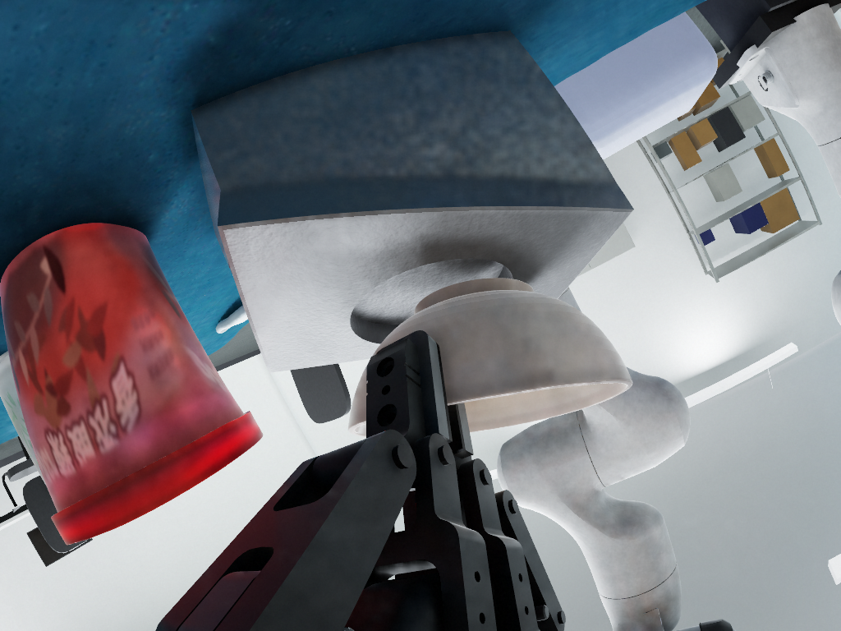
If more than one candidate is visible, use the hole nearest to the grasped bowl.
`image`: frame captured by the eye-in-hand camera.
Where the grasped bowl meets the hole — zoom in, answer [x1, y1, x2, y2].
[170, 130, 610, 570]
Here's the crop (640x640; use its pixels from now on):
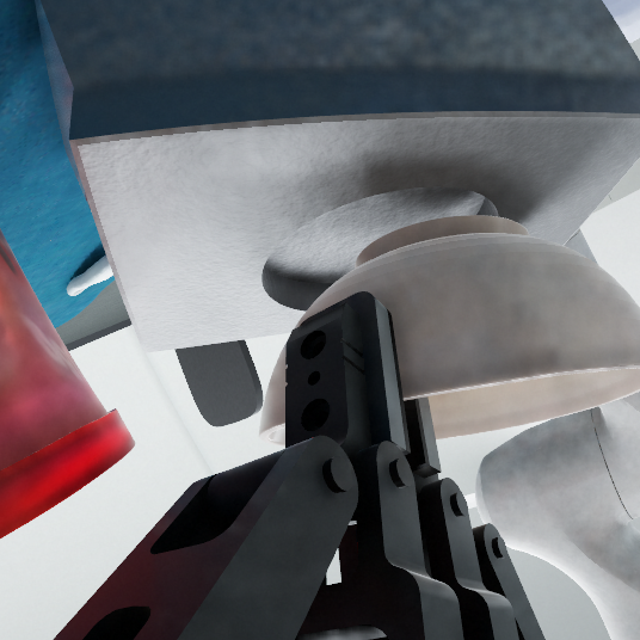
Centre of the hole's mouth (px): x=382, y=258
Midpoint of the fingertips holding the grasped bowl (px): x=356, y=352
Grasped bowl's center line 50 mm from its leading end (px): x=467, y=410
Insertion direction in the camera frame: [-0.24, -0.87, 0.43]
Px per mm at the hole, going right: 3.0
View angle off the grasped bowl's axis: 68°
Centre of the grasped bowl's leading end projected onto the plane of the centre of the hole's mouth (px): x=436, y=236
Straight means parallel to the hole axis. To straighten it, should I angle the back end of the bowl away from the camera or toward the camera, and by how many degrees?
Toward the camera, 3 degrees
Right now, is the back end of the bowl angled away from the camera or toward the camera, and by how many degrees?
Away from the camera, 3 degrees
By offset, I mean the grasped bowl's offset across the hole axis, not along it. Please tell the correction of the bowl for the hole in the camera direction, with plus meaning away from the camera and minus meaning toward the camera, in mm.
+3.4 mm
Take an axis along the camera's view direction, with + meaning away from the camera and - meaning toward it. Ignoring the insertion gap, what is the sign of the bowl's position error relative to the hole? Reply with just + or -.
-
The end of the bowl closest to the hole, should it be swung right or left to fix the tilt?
It should be swung left.
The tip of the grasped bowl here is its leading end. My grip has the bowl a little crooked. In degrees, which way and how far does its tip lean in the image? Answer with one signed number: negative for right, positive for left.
-9°
